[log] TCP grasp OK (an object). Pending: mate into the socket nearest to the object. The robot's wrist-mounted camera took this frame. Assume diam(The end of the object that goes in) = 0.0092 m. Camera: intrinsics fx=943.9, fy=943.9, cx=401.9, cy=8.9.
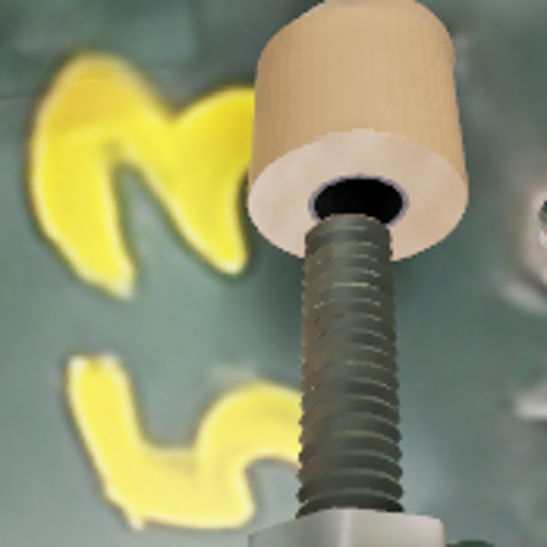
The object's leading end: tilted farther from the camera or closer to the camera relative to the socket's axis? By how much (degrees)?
closer, 1°

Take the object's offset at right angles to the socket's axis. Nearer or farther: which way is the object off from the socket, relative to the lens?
Nearer

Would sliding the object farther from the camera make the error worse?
No

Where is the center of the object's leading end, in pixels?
[348, 234]

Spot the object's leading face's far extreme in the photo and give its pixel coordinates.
[349, 258]

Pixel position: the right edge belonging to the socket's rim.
[403, 203]

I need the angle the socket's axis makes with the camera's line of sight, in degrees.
55°

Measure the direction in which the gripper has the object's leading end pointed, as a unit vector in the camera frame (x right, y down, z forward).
[-0.05, -0.69, 0.72]

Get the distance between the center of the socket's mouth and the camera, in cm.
11.9 cm

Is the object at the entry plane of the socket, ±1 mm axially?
no

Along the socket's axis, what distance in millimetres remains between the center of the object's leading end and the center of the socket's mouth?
12 mm

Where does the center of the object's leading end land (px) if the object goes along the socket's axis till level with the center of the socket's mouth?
[346, 149]
